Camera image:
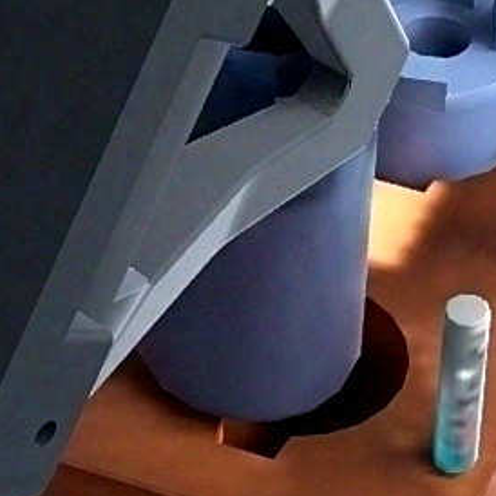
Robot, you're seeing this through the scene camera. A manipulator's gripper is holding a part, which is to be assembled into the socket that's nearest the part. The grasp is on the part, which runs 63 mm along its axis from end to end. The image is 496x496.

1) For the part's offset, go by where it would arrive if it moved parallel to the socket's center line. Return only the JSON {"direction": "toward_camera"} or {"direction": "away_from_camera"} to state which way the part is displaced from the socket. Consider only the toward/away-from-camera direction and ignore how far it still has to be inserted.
{"direction": "away_from_camera"}

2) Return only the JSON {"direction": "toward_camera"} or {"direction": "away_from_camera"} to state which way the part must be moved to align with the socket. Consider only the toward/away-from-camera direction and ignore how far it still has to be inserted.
{"direction": "toward_camera"}

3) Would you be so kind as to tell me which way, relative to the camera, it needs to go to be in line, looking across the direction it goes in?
Toward the camera

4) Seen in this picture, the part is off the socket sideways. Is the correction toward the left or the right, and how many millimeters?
Toward the right, 6.1 mm

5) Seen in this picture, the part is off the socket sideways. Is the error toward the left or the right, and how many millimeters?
Toward the left, 6.1 mm

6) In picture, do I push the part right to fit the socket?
Yes
